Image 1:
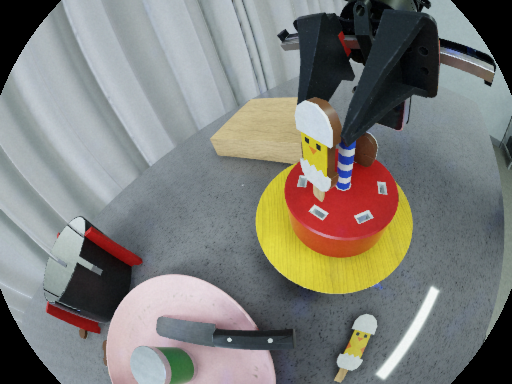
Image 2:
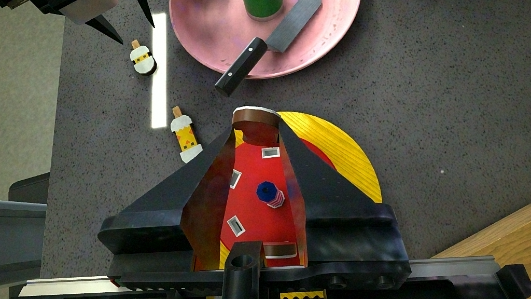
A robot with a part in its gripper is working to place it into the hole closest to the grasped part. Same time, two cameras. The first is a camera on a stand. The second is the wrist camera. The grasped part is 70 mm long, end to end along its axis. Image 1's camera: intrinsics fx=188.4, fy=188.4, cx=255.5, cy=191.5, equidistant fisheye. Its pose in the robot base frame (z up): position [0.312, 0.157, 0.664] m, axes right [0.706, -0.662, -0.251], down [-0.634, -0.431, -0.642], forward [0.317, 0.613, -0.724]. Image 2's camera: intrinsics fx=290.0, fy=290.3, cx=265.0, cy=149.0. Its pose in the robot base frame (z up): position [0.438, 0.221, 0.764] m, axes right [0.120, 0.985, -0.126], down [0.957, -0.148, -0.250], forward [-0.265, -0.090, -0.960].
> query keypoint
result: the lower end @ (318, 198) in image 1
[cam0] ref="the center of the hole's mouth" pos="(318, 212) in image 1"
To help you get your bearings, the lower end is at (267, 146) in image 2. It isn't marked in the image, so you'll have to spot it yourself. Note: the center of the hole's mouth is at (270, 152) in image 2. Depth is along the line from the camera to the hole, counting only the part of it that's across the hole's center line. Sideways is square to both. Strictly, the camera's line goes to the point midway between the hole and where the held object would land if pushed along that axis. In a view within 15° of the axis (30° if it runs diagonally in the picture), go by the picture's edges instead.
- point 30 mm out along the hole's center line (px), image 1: (318, 186)
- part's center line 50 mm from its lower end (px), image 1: (317, 136)
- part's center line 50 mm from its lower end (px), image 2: (258, 125)
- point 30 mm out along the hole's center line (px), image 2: (266, 142)
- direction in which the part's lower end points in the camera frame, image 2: [0.11, 0.22, 0.97]
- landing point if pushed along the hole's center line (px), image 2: (270, 152)
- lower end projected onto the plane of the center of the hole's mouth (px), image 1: (318, 212)
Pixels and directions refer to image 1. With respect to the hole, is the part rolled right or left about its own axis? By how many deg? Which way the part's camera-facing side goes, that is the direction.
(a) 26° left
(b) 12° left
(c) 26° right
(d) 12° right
b
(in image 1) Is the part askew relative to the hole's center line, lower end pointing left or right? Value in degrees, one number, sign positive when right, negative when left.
-1
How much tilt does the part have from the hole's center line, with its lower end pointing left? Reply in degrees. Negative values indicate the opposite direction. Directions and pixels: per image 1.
+1
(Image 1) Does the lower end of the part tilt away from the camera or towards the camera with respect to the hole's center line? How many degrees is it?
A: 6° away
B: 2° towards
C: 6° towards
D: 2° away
B
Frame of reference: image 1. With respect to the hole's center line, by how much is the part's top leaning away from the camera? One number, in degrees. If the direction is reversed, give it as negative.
+2
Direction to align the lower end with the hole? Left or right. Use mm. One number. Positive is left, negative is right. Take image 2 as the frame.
0.0
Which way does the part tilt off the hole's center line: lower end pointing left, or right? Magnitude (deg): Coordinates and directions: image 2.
0°
